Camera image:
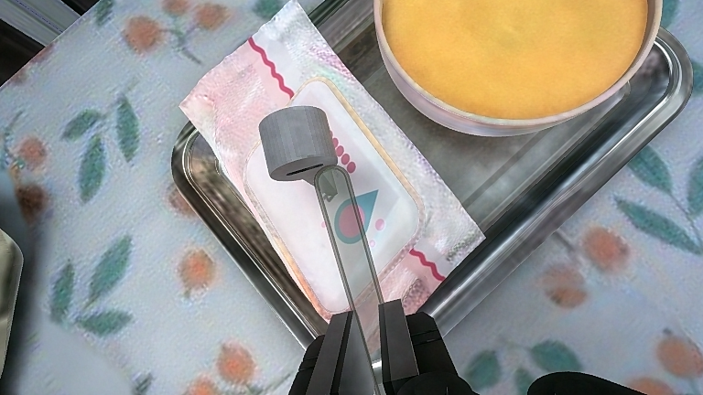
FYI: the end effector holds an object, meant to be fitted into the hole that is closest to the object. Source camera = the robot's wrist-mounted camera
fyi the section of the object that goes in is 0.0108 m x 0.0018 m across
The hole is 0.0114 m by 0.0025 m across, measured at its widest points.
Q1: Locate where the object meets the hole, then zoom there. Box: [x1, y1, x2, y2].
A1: [240, 120, 400, 280]
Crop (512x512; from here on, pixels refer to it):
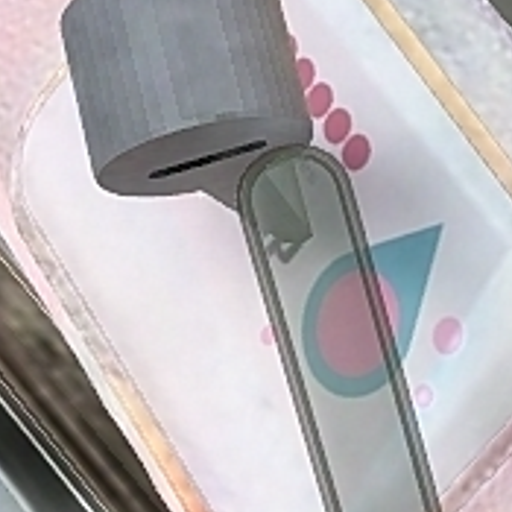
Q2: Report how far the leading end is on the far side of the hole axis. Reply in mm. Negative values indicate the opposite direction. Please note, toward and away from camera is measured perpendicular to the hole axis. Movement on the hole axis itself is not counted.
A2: -0.6
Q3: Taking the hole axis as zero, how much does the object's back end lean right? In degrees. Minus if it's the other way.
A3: +1
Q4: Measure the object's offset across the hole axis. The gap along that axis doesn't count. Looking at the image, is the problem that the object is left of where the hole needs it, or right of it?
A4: It's right of it.
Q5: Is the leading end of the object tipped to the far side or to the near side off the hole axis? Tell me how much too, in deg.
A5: 10° to the near side
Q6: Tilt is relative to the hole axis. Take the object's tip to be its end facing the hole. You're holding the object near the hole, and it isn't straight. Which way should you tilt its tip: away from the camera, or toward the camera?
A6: away
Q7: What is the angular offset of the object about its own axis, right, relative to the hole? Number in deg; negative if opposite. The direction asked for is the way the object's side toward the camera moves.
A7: +15
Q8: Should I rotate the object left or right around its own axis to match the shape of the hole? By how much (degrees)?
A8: 15° left
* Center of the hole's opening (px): (207, 160)
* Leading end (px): (280, 146)
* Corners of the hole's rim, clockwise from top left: (144, 174), (263, 139), (269, 146), (153, 180)
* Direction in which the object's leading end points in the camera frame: [-0.27, -0.96, -0.01]
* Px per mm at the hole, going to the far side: 3.2
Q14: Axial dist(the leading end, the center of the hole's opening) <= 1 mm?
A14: Yes
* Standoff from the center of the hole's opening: 0.5 mm
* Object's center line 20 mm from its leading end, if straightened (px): (335, 357)
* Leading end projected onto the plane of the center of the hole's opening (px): (278, 140)
